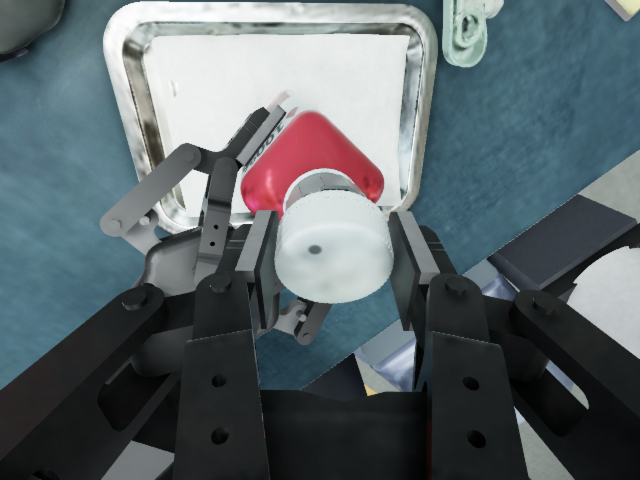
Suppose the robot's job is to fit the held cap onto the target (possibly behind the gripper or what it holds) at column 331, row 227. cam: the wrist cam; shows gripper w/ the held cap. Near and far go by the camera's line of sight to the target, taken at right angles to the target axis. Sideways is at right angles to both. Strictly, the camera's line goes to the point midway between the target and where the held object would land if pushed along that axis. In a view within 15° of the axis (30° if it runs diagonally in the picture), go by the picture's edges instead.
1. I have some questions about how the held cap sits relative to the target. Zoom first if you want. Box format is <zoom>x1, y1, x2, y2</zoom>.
<zoom>230, 140, 410, 320</zoom>
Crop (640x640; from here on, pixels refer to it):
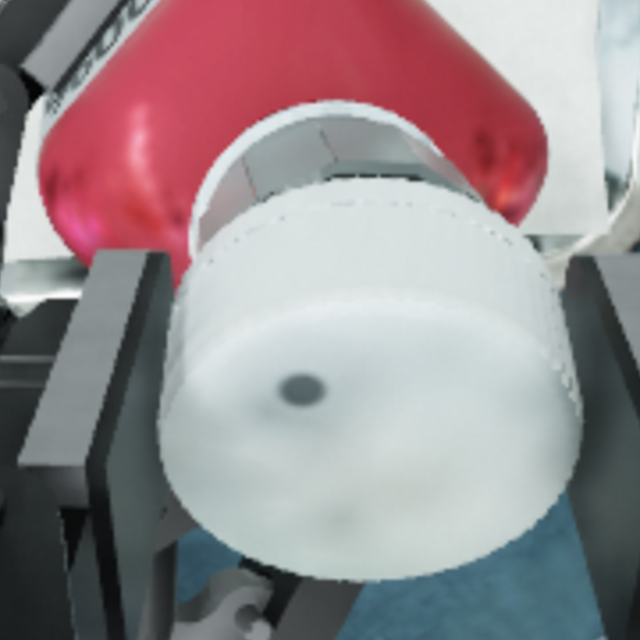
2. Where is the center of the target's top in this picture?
(361, 310)
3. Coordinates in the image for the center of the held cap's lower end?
(364, 334)
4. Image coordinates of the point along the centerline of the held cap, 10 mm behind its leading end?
(368, 402)
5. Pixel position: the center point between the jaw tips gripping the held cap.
(368, 358)
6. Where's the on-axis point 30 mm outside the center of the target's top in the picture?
(424, 459)
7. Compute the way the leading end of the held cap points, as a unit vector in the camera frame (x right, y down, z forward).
[0.00, -0.68, 0.73]
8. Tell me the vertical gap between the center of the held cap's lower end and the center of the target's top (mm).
6.0
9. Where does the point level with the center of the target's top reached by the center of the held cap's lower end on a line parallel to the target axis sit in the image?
(354, 310)
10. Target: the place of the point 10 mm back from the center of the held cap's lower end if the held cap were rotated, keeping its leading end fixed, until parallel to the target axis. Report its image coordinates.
(384, 381)
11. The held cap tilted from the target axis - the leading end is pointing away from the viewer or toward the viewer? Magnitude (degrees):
11° toward
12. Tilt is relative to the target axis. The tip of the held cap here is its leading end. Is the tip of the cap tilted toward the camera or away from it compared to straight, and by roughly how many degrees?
Toward the camera, 11°
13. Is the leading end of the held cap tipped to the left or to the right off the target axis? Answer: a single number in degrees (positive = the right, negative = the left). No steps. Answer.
13
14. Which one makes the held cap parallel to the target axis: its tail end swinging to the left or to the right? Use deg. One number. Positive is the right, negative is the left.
13
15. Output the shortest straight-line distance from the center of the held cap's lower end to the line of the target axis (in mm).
0.8
